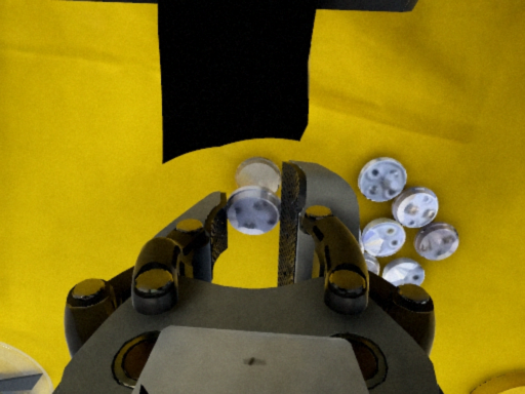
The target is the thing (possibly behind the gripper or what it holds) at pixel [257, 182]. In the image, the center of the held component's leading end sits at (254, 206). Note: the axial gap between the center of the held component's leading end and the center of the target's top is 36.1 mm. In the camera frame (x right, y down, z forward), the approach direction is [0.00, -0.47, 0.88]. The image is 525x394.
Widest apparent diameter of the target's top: 42 px
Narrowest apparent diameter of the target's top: 38 px
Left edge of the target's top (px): (236, 181)
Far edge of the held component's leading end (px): (253, 227)
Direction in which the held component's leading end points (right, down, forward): [0.02, -0.64, 0.77]
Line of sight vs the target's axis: 25°
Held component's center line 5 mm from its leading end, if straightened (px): (253, 212)
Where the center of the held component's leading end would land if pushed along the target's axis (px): (255, 174)
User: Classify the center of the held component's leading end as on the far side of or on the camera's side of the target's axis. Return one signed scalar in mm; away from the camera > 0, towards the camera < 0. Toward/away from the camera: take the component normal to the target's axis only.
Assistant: -4.7
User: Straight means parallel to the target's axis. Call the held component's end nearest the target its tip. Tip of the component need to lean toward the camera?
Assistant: No
